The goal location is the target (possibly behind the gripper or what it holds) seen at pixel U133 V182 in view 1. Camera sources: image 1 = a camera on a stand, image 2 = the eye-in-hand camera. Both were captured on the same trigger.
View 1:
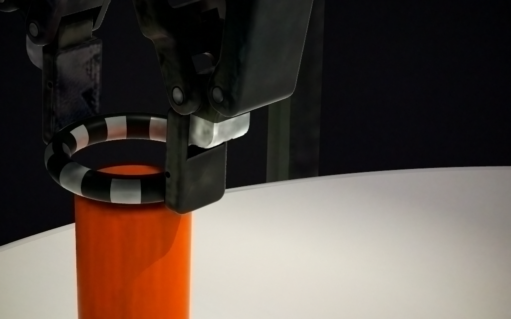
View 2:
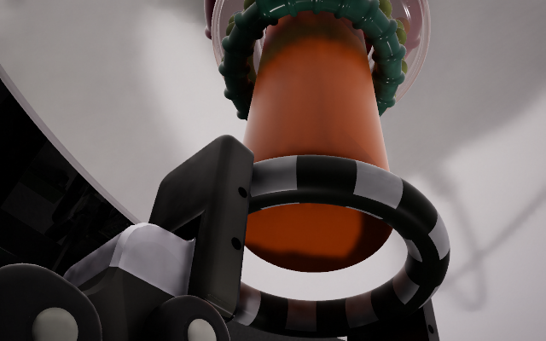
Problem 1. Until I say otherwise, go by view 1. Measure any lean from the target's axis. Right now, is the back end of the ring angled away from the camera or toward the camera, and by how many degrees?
Toward the camera, 4 degrees
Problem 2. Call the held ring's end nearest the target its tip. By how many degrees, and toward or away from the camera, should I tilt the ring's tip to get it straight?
4 degrees, toward the camera.
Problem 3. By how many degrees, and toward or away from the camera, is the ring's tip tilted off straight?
4 degrees, away from the camera.
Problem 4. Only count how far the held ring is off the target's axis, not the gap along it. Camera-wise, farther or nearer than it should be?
Nearer
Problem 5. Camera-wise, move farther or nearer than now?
Farther
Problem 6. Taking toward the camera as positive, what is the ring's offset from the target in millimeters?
0.7 mm
